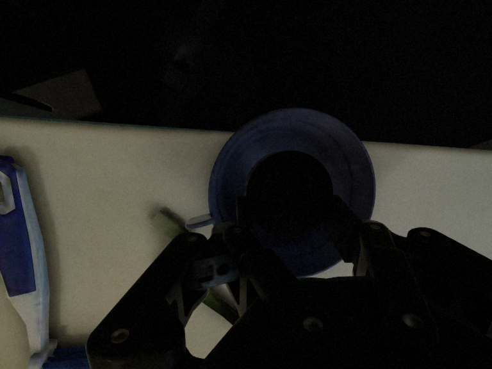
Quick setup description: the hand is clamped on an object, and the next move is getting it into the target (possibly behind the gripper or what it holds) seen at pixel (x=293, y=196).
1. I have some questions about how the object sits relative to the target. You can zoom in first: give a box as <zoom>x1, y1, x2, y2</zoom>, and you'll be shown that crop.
<zoom>170, 0, 460, 290</zoom>
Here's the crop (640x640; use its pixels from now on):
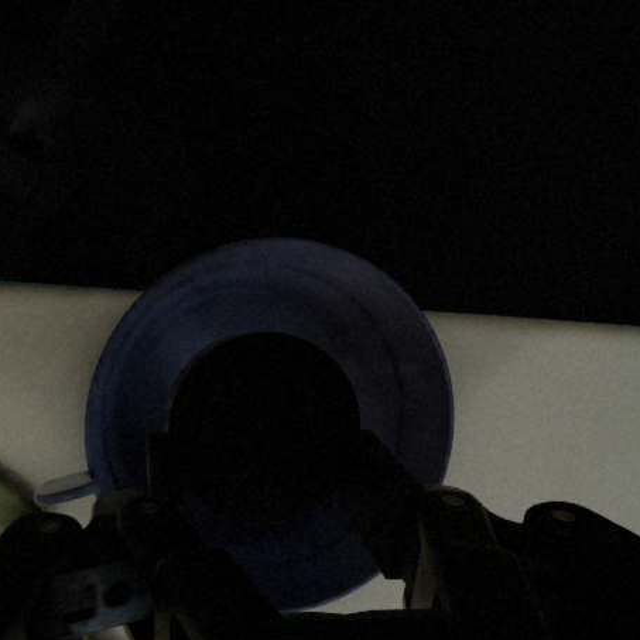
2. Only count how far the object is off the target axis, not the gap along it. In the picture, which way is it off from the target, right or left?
left
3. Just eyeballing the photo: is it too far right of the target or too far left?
It's too far left.
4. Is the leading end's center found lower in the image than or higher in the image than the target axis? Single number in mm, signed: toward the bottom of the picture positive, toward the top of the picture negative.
-4
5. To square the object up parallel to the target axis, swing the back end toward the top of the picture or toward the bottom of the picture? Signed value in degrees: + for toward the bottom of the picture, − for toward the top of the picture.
-1
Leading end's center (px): (253, 421)
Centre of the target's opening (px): (273, 432)
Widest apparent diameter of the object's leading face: 180 px
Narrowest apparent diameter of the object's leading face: 173 px
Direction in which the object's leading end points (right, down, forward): [-0.07, -0.12, 0.99]
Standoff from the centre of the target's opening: 4 mm
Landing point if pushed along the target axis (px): (250, 419)
